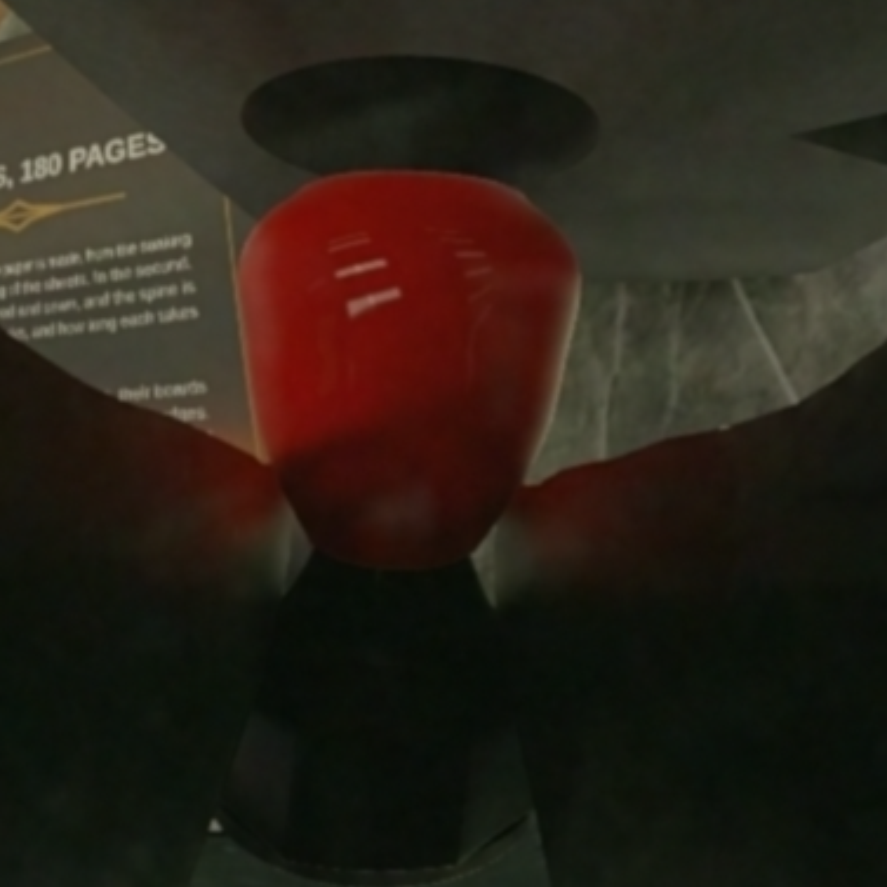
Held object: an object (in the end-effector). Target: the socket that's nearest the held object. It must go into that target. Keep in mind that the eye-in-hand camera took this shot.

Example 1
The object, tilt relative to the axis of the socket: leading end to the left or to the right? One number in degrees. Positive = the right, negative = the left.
-1
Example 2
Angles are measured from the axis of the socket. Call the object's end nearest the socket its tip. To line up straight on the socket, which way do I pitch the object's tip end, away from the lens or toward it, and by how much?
Away from the lens, 6°
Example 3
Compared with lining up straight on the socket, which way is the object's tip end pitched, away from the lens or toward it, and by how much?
Toward the lens, 6°
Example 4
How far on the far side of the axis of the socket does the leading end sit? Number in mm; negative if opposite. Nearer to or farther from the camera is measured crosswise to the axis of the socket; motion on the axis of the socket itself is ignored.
3
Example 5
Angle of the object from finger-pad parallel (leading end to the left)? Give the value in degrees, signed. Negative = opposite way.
-1
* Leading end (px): (413, 184)
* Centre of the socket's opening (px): (420, 139)
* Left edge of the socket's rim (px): (244, 129)
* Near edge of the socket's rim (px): (424, 55)
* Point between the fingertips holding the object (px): (401, 445)
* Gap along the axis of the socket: 4 mm
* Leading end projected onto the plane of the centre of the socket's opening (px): (415, 148)
